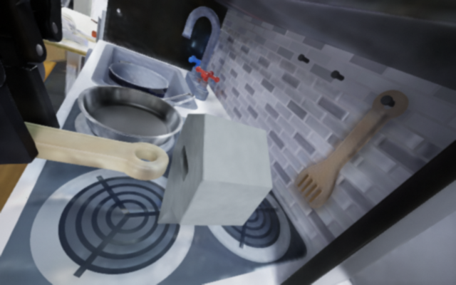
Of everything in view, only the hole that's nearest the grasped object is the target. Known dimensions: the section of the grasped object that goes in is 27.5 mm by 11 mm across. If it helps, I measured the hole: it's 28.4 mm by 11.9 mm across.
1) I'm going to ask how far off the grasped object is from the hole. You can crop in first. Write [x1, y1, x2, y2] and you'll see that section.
[0, 20, 250, 270]
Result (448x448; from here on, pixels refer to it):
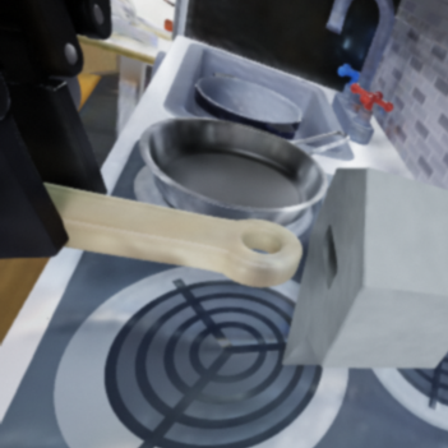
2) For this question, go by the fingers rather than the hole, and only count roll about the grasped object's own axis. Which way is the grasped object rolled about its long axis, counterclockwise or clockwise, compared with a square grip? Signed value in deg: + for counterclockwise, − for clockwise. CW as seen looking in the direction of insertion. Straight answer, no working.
6
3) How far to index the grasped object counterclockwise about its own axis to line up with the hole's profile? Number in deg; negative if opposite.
-4
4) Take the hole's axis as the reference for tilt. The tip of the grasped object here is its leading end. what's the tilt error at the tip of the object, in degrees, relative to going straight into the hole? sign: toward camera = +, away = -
+4°
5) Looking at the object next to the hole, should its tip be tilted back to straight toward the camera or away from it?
Its tip should be tilted back away from the camera.
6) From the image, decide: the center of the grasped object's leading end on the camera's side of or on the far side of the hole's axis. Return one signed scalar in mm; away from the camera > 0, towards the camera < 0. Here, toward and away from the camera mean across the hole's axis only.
-4
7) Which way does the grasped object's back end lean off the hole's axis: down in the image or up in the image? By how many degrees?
Up, 1°
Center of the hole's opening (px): (329, 255)
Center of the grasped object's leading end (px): (300, 259)
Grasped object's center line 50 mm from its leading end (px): (137, 231)
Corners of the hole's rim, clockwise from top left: (330, 221), (338, 269), (327, 292), (321, 243)
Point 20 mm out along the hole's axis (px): (276, 246)
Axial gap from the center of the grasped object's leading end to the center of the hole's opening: 12 mm
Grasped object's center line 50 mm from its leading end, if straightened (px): (133, 235)
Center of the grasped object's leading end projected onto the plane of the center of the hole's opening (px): (330, 263)
